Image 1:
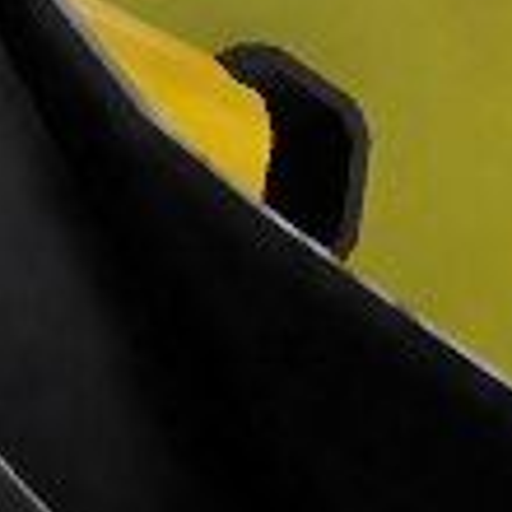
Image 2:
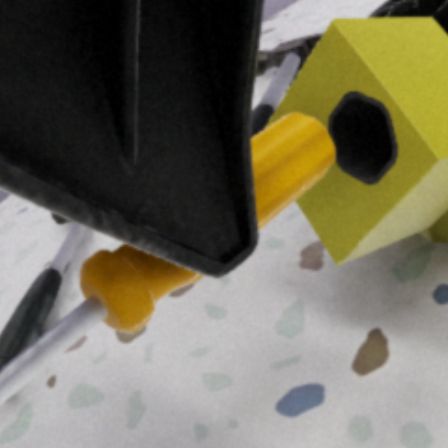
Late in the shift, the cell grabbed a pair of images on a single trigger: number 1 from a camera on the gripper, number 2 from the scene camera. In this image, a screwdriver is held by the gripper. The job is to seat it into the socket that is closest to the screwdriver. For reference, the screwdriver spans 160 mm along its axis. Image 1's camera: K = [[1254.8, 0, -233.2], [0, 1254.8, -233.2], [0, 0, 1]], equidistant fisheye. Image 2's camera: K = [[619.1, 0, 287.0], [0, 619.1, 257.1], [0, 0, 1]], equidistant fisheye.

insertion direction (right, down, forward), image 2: [0.75, -0.28, 0.59]
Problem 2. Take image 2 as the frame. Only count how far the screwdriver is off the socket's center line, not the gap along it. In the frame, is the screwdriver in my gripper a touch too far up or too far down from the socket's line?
up
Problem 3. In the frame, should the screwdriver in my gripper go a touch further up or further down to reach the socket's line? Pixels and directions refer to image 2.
down
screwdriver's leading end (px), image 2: x=310, y=141
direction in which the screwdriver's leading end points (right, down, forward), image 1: [0.80, 0.43, 0.43]
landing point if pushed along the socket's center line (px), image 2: x=358, y=131
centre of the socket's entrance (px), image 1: x=238, y=180
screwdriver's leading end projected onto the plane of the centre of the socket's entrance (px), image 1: x=257, y=188
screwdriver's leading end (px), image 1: x=189, y=171
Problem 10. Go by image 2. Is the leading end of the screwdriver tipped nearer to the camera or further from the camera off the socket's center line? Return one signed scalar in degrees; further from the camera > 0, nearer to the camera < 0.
3.1
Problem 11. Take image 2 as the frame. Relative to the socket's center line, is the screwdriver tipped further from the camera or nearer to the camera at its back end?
nearer
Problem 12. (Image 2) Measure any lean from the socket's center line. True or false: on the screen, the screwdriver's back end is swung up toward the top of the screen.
False
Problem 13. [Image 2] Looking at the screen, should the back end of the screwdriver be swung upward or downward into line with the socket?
upward
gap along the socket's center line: 17.7 mm
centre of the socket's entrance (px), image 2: x=361, y=138
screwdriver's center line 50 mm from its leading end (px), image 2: x=165, y=253
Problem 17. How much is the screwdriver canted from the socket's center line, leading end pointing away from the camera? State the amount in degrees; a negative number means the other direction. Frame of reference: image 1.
-17.7
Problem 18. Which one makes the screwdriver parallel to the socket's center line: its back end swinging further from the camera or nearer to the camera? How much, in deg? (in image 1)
nearer, 17.7 degrees
